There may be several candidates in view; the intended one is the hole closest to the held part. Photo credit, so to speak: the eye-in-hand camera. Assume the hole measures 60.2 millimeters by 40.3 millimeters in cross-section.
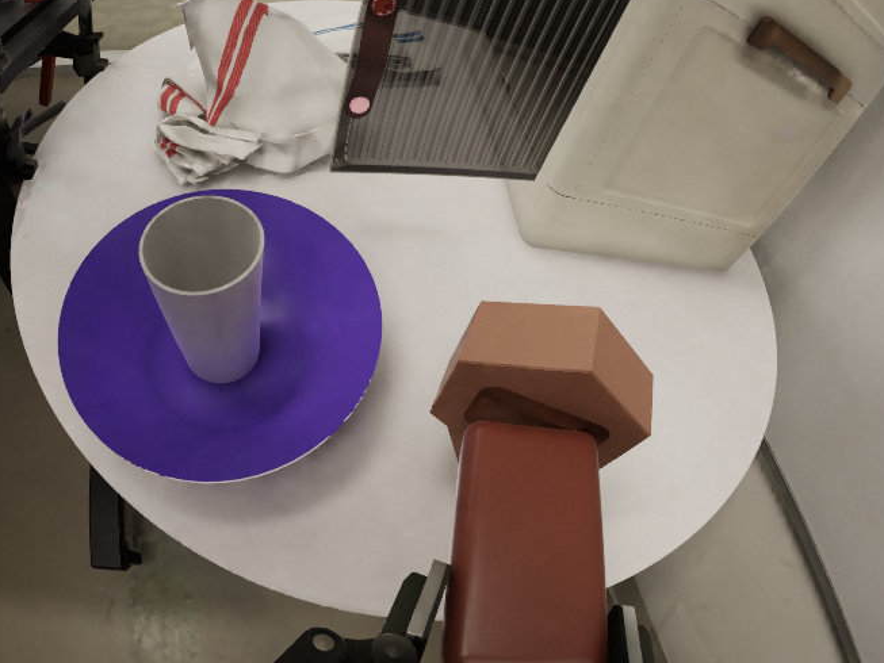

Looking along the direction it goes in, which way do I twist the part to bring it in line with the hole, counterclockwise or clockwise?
Twist it 12° clockwise.

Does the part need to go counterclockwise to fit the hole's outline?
No

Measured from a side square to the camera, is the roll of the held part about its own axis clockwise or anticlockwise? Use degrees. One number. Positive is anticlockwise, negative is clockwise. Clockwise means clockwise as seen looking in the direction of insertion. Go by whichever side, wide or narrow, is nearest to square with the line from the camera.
-11

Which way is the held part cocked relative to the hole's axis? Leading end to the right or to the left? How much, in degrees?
left, 10°

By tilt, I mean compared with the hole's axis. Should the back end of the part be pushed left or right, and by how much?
Left, 10°

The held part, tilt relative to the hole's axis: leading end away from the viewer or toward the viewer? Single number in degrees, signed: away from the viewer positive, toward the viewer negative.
1

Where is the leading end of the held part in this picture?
(526, 439)

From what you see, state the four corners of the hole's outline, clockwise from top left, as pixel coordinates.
(486, 380), (617, 431), (573, 463), (458, 420)

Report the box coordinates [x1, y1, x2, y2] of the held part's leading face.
[467, 416, 590, 458]

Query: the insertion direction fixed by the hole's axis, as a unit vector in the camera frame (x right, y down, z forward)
[0.22, -0.65, 0.73]

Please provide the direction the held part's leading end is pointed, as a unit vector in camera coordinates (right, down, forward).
[0.04, -0.66, 0.75]

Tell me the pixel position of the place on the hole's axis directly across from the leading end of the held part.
(531, 442)

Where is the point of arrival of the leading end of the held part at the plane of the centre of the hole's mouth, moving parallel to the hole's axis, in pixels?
(530, 424)

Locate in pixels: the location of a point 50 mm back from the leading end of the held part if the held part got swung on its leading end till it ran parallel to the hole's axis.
(500, 549)

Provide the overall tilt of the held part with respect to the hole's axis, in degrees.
10°
